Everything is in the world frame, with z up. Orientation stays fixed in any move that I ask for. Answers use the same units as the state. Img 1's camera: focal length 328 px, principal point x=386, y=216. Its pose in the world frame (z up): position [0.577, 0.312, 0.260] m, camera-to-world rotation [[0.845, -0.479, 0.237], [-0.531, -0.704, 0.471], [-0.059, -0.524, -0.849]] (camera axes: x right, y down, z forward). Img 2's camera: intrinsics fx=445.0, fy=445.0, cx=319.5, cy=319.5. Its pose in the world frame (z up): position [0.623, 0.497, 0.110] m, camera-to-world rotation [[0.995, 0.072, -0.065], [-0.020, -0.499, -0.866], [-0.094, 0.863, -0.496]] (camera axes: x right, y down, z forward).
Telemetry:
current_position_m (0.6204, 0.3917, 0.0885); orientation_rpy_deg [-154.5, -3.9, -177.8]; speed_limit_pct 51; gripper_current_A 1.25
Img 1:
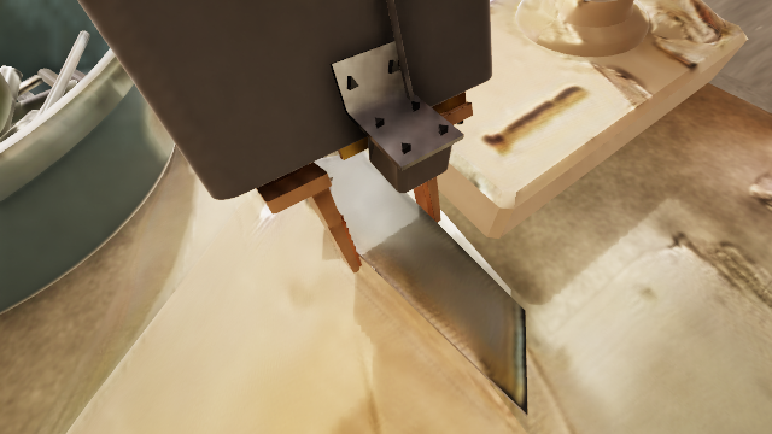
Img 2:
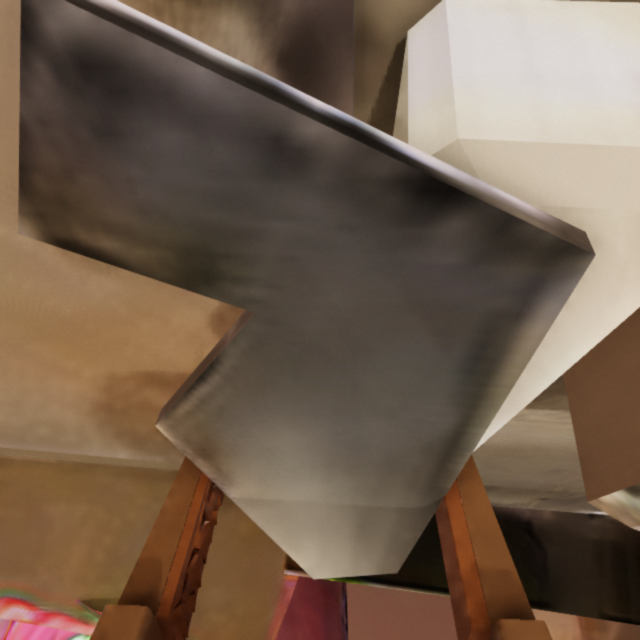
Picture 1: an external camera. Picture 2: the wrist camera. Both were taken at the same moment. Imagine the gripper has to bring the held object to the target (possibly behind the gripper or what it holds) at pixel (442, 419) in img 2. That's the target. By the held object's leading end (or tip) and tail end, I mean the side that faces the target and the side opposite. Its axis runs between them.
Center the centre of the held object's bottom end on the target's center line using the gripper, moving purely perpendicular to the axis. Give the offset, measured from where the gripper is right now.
(0.0268, 0.0126, 0.0000)
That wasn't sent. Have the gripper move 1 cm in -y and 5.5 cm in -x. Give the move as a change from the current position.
(-0.0550, -0.0100, 0.0000)
